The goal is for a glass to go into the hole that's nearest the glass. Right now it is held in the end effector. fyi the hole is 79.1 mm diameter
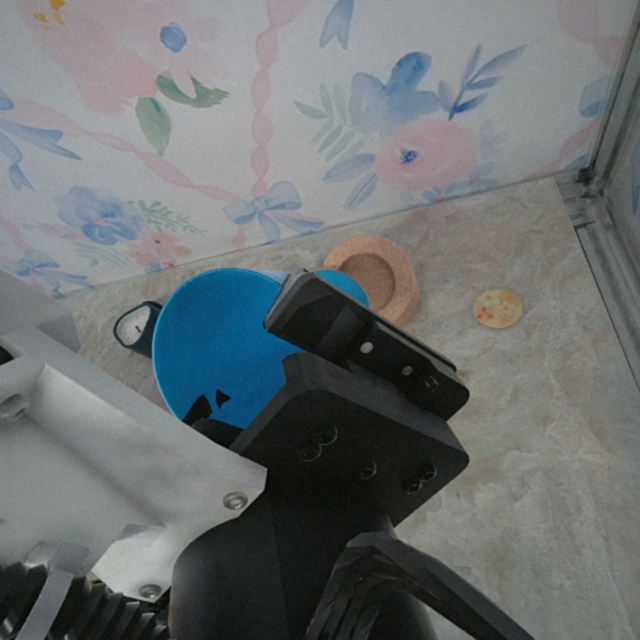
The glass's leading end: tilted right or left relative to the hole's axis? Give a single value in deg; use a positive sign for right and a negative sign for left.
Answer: -5

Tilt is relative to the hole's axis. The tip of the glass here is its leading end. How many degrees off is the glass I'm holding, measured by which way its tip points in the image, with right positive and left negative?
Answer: -5°

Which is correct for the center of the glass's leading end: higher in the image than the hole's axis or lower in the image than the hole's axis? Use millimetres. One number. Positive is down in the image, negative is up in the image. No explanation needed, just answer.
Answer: 9

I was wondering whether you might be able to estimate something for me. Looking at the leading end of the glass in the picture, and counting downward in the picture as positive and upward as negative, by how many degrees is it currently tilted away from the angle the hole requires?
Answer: +3°

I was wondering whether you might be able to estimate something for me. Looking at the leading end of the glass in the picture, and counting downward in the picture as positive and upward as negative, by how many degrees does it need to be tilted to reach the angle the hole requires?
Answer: -3°

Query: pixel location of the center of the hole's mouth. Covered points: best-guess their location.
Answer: x=364, y=283

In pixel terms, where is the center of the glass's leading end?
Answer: x=327, y=313

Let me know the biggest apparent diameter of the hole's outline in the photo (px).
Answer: 62

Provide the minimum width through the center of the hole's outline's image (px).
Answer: 60

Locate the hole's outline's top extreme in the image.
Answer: x=364, y=252

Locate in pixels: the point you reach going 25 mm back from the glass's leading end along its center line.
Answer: x=319, y=317

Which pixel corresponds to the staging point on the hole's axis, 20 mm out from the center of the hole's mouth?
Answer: x=360, y=285

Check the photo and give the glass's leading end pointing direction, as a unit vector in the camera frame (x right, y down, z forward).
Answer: [0.27, -0.14, 0.95]

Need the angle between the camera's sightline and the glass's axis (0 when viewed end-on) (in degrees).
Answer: 16

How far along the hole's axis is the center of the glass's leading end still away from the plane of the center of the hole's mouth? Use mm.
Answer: Hard to tell when looking along the axis: probably 134 to 182 mm. A look from the side would settle it.

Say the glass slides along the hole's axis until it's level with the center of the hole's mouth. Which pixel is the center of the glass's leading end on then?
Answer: x=368, y=291

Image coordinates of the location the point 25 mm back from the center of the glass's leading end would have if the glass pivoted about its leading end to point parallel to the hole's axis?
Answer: x=316, y=319
